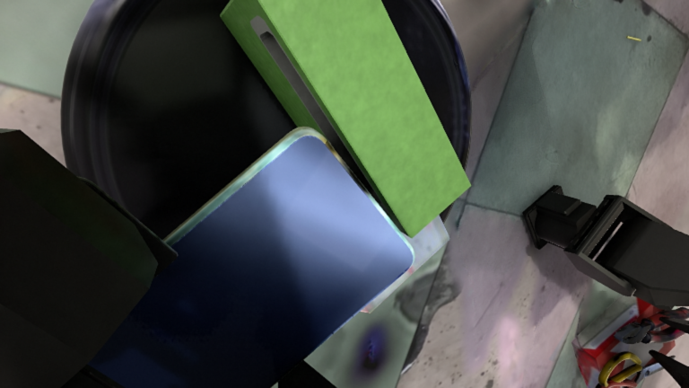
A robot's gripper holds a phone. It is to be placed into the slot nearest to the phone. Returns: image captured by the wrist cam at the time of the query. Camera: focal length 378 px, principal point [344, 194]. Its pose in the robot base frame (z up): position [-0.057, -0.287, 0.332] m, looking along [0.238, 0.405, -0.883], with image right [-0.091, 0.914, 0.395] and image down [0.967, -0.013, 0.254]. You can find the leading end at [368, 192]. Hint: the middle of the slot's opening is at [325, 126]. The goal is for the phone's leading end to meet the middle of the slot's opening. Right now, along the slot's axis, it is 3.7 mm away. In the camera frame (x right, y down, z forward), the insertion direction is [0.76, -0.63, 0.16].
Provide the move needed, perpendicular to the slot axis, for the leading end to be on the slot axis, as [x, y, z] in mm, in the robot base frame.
[-23.7, -19.9, -13.7]
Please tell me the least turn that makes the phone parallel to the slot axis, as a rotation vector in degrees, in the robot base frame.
[-5, -5, -4]
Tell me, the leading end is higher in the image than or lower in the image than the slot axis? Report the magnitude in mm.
lower, 33.9 mm
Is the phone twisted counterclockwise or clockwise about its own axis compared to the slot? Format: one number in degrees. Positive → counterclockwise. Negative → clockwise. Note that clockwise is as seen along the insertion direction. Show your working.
Across its leading end, its midline runs from [315, 126] to [413, 248]
Matched to the slot, that would run from [316, 127] to [410, 245]
So it's rolled about 4° counterclockwise
Answer: 4
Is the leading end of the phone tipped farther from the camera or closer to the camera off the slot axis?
closer
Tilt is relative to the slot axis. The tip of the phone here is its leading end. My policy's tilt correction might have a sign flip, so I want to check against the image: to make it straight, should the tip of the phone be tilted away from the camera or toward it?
The tip should be tilted away from the camera.
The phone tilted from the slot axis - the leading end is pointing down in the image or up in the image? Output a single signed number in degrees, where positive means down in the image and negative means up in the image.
-1
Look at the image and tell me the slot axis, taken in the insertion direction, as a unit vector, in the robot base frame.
[-0.64, 0.77, 0.00]
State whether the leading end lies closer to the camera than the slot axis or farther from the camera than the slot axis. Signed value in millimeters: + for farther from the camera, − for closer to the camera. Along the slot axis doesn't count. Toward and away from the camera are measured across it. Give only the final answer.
-0.7
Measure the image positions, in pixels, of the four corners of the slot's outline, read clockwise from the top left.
[258, 35], [269, 29], [383, 205], [365, 194]
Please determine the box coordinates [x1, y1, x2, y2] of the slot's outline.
[258, 29, 383, 205]
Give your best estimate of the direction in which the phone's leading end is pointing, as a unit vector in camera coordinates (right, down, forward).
[0.76, -0.65, 0.01]
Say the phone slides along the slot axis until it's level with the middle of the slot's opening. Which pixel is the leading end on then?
[374, 187]
